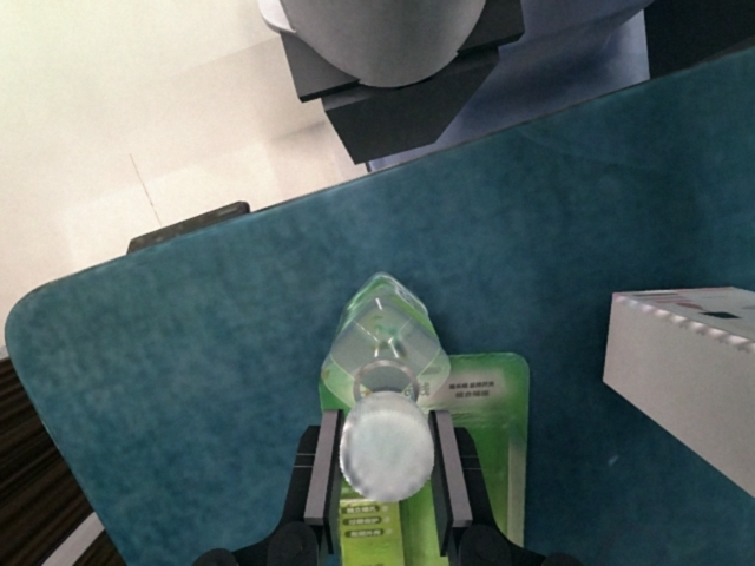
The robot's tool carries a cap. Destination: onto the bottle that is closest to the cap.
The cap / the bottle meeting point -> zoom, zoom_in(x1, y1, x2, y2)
zoom_in(290, 340, 490, 540)
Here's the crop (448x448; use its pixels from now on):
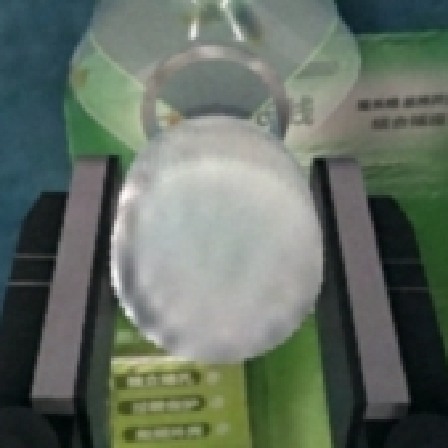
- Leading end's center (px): (215, 207)
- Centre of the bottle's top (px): (215, 115)
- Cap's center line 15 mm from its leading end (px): (217, 255)
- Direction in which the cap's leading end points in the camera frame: [0.01, -0.05, 1.00]
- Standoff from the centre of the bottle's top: 0.0365 m
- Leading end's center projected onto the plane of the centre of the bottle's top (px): (213, 101)
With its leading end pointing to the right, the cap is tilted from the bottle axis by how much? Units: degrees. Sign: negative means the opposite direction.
-0.3
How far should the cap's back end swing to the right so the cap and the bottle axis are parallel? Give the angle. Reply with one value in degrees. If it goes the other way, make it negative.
-0.3
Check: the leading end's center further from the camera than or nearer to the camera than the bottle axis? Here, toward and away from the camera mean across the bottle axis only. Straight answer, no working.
Nearer
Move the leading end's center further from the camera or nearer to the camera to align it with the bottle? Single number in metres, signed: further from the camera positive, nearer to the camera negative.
0.0032
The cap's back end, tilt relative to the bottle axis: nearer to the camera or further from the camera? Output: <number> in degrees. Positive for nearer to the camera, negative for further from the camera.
8.6
